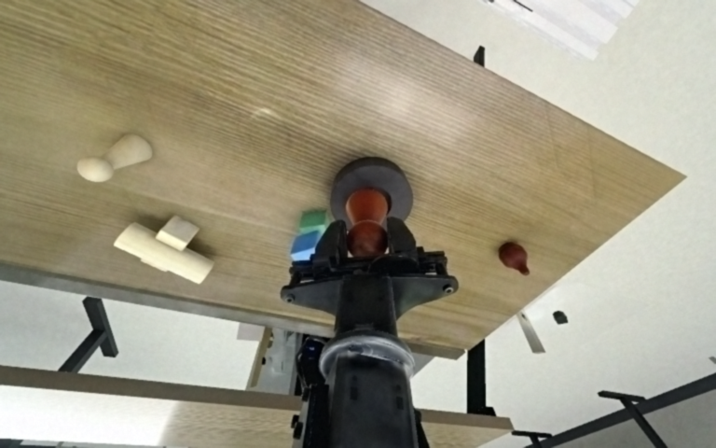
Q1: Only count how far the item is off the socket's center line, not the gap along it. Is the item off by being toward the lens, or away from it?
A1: Toward the lens, 10.5 mm.
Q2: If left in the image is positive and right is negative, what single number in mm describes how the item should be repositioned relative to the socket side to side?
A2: -5.4 mm
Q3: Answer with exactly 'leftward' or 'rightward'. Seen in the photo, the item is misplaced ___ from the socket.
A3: leftward
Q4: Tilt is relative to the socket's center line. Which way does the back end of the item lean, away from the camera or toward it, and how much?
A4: Toward the camera, 6 degrees.
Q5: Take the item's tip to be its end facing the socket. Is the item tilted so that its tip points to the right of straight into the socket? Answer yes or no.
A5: yes
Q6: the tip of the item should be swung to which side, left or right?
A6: left
